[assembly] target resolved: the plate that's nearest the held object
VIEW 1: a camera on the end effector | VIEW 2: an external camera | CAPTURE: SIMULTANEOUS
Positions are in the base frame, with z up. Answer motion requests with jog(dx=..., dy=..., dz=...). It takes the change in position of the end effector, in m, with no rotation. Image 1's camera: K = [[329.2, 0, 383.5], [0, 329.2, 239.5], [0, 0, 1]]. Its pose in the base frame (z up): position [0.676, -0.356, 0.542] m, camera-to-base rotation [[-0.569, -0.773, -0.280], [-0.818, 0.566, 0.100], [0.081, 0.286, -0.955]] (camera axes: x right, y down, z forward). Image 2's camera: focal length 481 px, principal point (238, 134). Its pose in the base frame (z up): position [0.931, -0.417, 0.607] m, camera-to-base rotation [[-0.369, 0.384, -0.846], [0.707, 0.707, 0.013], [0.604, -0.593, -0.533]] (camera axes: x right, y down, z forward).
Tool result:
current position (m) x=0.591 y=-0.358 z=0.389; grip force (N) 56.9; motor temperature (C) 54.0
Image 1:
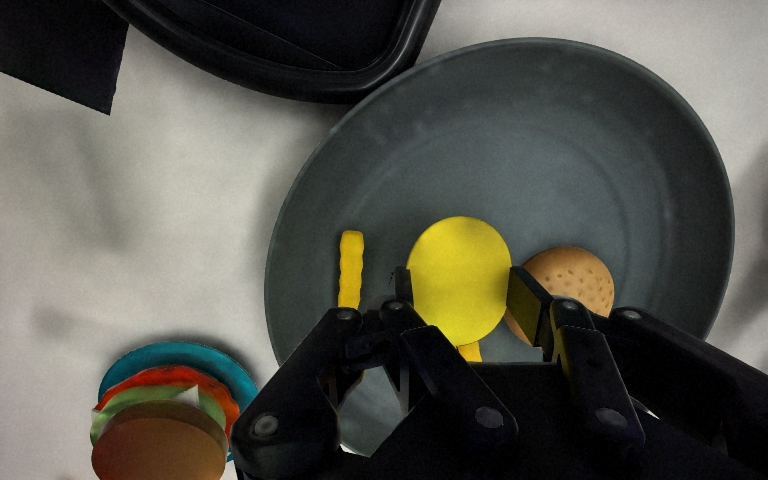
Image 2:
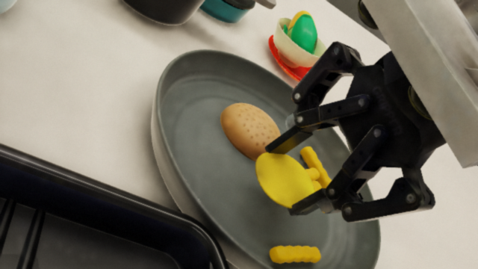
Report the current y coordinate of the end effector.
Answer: -0.358 m
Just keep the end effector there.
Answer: jog(dx=0.000, dy=0.000, dz=0.000)
